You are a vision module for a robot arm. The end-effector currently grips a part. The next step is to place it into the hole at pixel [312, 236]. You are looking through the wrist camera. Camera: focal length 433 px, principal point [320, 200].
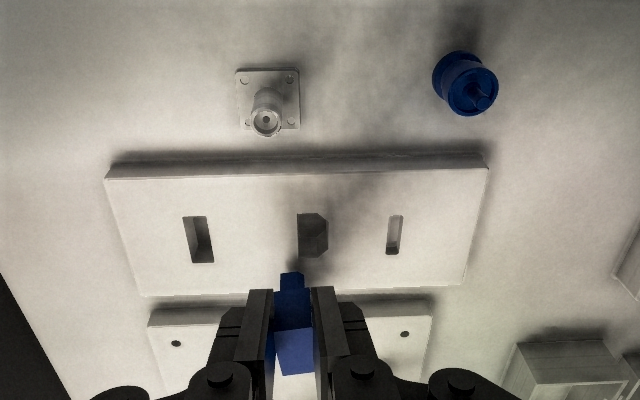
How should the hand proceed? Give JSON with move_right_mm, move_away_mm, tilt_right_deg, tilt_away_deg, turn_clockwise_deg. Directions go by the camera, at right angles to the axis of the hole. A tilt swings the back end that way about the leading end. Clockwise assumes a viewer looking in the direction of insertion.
{"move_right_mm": 6.4, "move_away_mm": -20.6, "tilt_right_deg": -1, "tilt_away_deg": 0, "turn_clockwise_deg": 0}
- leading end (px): [295, 289]
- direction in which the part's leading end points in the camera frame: [-0.06, -0.56, 0.83]
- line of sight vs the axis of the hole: 38.6°
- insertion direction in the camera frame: [-0.05, -0.56, 0.83]
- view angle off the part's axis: 45.4°
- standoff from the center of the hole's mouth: 3.4 mm
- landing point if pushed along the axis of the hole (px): [295, 282]
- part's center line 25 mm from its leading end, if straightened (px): [295, 349]
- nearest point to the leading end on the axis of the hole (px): [313, 243]
